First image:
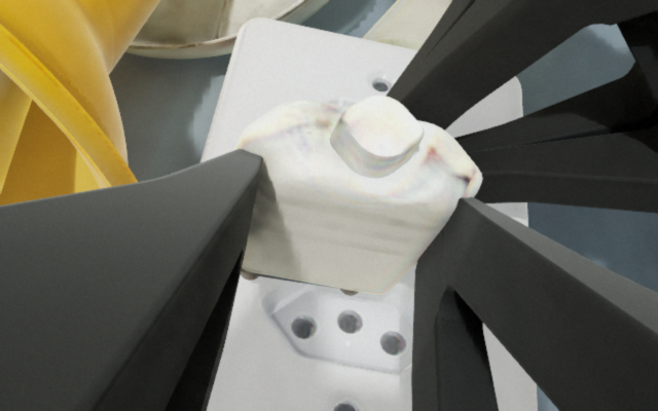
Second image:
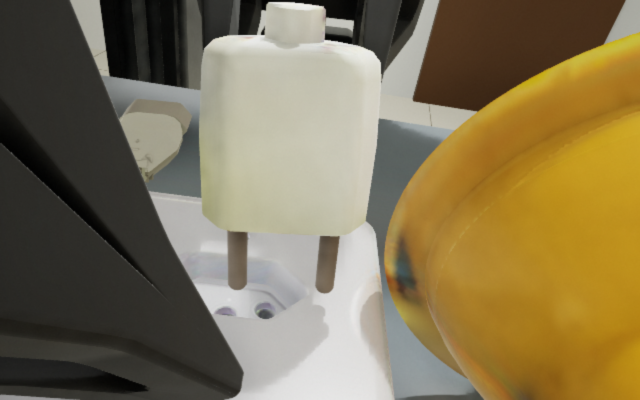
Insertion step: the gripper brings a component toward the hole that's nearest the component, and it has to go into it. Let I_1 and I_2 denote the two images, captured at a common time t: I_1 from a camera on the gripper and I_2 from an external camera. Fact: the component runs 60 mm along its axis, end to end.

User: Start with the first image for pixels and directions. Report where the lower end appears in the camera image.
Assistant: [299, 279]
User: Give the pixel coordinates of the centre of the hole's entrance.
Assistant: [355, 318]
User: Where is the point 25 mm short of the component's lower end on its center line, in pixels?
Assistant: [324, 233]
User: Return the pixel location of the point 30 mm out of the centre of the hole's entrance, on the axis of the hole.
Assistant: [392, 247]
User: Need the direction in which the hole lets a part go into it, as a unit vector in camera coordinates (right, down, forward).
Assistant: [-0.16, 0.53, 0.83]
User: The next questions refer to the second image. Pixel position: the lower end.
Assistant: [281, 288]
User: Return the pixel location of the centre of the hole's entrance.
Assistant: [229, 282]
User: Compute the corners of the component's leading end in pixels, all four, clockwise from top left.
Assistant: [230, 280], [331, 284], [332, 296], [227, 292]
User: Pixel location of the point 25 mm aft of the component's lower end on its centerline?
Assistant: [286, 191]
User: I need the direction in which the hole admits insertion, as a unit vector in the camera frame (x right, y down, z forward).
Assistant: [-0.14, 0.81, 0.57]
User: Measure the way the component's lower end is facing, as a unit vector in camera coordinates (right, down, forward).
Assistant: [-0.08, 0.89, 0.46]
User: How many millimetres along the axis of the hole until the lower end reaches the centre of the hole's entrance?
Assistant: 4.2 mm
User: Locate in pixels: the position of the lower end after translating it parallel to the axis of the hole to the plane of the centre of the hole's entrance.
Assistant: [279, 301]
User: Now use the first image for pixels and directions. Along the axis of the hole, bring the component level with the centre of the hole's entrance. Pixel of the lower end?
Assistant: [296, 288]
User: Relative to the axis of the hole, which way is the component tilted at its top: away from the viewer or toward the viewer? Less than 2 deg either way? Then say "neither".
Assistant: Toward
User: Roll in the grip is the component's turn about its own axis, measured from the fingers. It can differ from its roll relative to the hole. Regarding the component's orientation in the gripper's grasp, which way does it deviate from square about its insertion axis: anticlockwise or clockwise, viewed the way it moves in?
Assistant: Anticlockwise
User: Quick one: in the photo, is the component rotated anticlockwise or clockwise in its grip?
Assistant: It's rotated anticlockwise in its grip.
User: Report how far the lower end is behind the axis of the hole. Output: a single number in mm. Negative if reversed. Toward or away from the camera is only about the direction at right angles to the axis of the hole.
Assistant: 1.4
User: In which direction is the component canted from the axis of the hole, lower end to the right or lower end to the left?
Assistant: Left
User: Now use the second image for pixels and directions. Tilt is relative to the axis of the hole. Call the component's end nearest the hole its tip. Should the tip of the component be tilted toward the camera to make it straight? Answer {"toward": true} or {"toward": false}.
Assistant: {"toward": false}
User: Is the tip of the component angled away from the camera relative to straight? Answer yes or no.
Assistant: no
